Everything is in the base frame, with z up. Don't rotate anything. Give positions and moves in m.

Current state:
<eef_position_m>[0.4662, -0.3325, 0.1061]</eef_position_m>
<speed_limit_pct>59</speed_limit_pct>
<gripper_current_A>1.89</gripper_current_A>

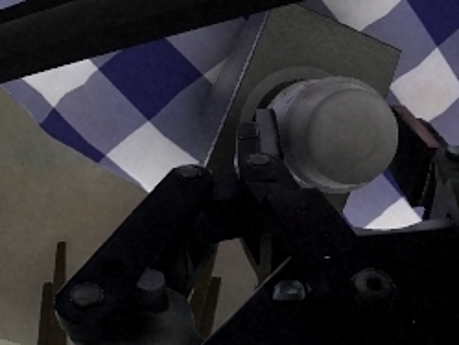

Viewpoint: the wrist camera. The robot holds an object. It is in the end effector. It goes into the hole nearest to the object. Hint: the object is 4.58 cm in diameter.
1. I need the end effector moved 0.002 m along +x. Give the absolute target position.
[0.4682, -0.3325, 0.1061]
